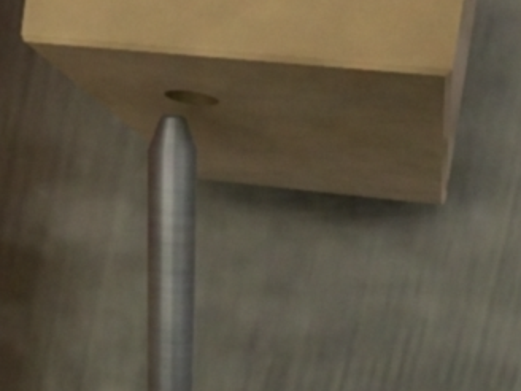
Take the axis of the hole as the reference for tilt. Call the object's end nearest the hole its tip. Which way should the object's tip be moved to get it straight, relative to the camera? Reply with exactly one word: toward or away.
away
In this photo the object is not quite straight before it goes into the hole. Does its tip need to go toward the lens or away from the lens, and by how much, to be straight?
Away from the lens, 13°
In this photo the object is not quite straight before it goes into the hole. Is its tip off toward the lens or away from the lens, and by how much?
Toward the lens, 13°
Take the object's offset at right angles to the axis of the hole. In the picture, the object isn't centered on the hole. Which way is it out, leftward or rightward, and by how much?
Leftward, 1.9 mm
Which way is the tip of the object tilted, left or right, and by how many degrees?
Left, 7 degrees
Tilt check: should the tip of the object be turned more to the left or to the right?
right
